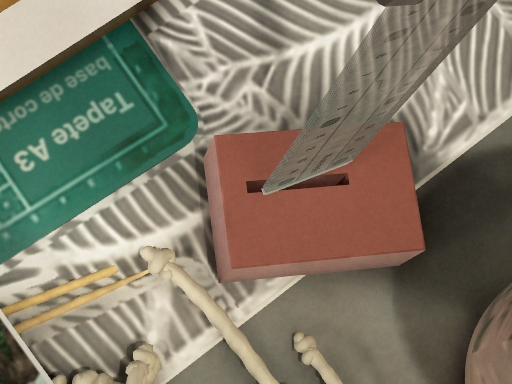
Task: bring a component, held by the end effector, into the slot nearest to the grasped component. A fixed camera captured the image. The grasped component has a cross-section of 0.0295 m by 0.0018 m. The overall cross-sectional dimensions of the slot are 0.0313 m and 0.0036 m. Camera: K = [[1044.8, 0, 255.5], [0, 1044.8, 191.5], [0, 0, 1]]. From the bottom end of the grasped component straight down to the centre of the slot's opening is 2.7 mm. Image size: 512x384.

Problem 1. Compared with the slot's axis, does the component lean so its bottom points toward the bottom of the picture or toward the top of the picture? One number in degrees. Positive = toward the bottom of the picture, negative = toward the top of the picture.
1
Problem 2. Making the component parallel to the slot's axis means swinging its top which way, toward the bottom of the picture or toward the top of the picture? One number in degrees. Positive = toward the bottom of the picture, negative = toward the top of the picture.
1
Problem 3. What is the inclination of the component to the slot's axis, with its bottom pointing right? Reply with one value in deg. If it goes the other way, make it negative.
0
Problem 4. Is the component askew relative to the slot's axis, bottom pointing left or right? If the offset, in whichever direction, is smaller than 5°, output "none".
none
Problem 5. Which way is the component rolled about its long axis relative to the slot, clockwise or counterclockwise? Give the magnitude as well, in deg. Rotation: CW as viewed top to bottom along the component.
counterclockwise, 16°
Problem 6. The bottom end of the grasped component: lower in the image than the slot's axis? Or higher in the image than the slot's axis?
higher
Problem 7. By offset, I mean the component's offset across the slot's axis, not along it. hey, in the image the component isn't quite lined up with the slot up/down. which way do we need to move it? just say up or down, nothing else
down
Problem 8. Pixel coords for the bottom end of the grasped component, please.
[305, 176]
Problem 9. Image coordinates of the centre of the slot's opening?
[298, 182]
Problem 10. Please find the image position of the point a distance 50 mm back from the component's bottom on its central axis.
[351, 120]
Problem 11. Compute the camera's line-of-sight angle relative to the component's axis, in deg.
21°
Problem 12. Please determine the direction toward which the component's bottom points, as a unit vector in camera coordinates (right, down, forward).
[-0.18, 0.27, 0.95]
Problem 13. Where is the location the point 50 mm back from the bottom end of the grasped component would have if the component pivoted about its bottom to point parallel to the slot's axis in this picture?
[350, 124]
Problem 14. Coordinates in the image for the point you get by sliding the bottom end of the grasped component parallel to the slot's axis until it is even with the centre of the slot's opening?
[303, 179]
